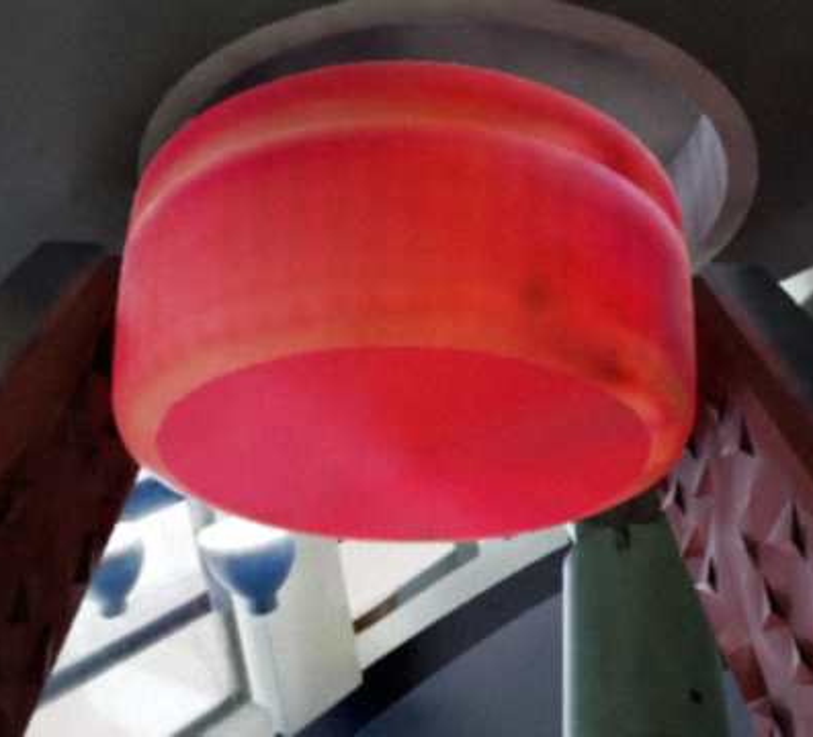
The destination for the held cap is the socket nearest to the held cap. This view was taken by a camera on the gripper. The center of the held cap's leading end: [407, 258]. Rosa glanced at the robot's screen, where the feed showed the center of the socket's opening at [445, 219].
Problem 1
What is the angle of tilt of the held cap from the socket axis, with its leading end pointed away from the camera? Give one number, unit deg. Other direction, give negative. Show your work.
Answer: Leading end at [407, 258]
10 mm back along its center line: [405, 372]
If it were straight, that would be at [405, 377]
The difference has a component of 4.3 px towards the camera
At about 5.42 px/mm, that's 4.3 / 5.42 = 0.8 mm
Its rear end leans asin(0.8 / 10) = 5° that way, so its leading end points away from the camera
=> 5
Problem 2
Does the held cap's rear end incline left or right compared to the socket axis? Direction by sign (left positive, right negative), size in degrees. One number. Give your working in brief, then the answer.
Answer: Leading end at [407, 258]
10 mm back along its center line: [405, 372]
If it were straight, that would be at [405, 377]
The difference has a component of 0.4 px right
At about 13.72 px/mm, that's 0.4 / 13.72 = 0.0 mm
Its rear end leans asin(0.0 / 10) = 0° that way
=> 0
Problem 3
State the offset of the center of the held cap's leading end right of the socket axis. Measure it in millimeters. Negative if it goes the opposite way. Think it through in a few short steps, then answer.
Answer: Leading end at [407, 258], socket at [445, 219]
Gap along the axis ≈ 3.6 mm
Pushed straight in, it lands at [408, 218]
Its miss has a component of 37.0 px left
Scale that way ≈ 12.64 px/mm
Offset = 37.0 / 12.64 = 2.9 mm
=> -2.9
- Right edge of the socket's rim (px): [715, 221]
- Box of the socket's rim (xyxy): [167, 18, 727, 335]
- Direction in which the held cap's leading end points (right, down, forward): [0.01, -0.88, 0.47]
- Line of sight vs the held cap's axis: 55 degrees
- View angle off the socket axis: 57 degrees
